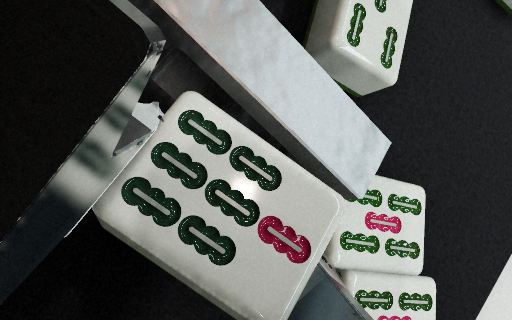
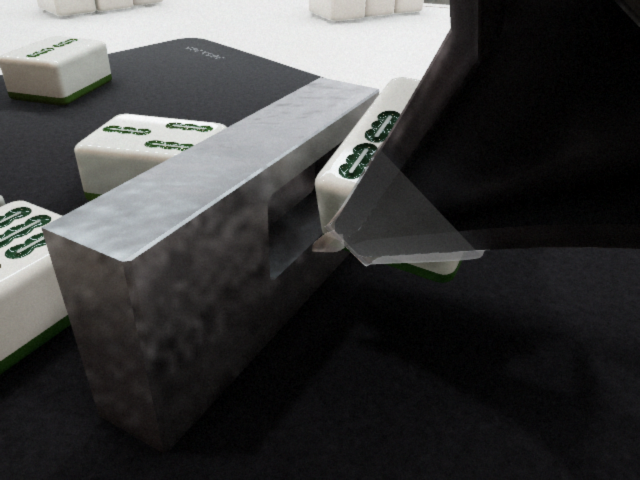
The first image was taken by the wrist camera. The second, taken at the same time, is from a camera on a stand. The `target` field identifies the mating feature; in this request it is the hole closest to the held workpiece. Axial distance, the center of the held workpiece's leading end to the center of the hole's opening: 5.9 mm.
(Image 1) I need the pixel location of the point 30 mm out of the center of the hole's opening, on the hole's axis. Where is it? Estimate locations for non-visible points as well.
[158, 216]

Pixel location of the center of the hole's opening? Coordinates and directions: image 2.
[318, 200]

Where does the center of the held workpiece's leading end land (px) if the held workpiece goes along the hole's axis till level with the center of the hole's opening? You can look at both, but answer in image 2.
[336, 150]

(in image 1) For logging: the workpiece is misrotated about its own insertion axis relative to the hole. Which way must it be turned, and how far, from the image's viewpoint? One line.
clockwise 16 degrees

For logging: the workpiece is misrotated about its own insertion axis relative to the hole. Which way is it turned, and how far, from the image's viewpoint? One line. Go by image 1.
counterclockwise 16 degrees

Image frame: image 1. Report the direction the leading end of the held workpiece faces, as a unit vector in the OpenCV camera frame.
[0.52, -0.76, 0.39]

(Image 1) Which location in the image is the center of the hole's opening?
[227, 123]

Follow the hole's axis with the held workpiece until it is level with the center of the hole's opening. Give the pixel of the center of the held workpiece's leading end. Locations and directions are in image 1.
[271, 138]

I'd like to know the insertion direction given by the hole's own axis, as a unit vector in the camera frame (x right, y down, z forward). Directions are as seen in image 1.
[0.51, -0.76, 0.40]

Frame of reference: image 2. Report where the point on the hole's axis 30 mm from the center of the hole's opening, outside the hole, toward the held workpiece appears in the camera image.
[430, 233]

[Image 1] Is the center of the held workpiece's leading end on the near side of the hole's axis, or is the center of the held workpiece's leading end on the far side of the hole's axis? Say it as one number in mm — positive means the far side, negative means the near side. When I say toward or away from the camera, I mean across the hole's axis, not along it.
-7.4

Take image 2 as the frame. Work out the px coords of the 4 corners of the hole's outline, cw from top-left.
[267, 197], [360, 127], [355, 201], [270, 283]

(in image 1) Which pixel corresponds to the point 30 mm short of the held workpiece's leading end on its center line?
[186, 263]

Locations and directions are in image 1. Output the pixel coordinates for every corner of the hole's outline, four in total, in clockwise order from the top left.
[175, 44], [312, 173], [265, 181], [147, 75]

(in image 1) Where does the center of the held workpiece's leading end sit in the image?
[259, 156]

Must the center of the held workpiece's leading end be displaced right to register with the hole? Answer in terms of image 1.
no

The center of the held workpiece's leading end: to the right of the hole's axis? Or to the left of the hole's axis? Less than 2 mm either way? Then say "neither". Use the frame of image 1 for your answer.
right

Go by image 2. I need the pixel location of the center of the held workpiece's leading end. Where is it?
[357, 155]

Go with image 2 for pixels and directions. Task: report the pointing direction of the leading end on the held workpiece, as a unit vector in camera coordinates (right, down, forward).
[-0.87, -0.30, 0.39]

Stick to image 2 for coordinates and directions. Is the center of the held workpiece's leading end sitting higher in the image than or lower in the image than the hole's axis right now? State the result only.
higher
